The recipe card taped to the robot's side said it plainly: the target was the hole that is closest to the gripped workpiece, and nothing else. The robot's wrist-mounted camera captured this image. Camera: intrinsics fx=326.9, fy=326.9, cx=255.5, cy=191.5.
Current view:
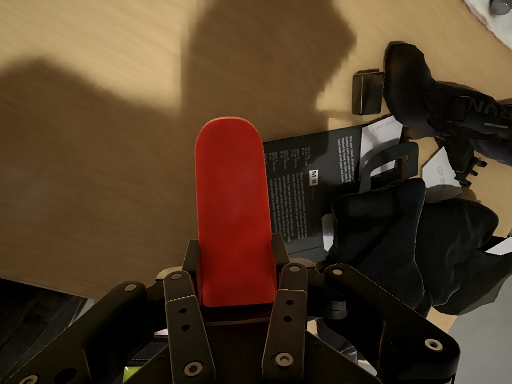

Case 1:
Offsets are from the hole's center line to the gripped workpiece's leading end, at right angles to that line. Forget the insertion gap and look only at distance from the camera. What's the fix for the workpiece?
Move it toward the camera.
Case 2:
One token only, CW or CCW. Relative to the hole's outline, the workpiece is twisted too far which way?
CW
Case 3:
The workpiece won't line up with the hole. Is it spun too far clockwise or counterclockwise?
It's spun 18° too far clockwise.
